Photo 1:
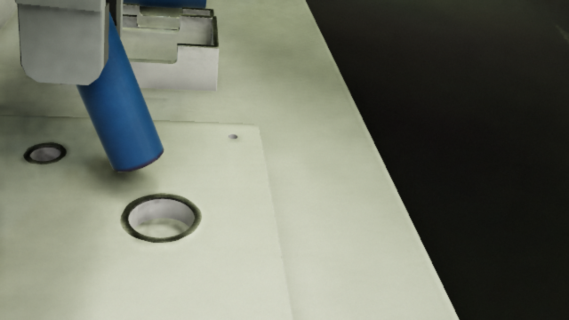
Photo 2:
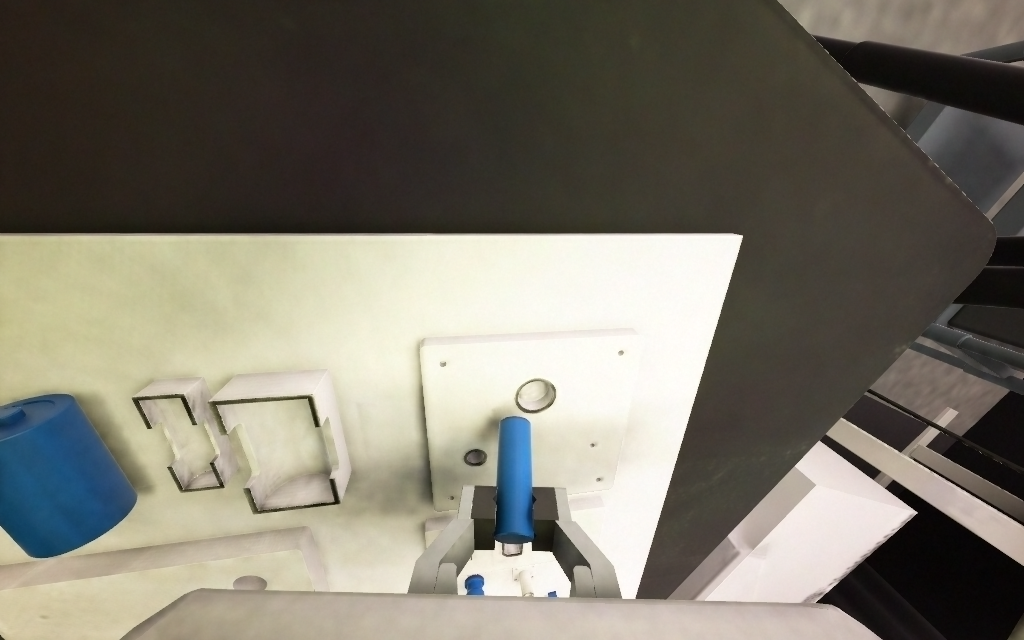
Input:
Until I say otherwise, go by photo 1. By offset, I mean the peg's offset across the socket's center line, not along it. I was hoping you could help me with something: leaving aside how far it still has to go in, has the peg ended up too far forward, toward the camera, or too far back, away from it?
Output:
back
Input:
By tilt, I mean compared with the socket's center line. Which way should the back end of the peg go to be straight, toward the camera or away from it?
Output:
Toward the camera, by 11.4°.
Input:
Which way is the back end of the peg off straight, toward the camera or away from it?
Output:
Away from the camera, by 11.4°.
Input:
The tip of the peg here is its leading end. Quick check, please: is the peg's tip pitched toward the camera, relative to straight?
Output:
Yes
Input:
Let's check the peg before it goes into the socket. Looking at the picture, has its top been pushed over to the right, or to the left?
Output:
Left
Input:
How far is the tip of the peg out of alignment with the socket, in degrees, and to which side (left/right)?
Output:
19.6 degrees, right
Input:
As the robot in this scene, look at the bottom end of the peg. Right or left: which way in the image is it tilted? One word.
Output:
right
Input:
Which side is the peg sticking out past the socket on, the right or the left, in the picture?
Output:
left
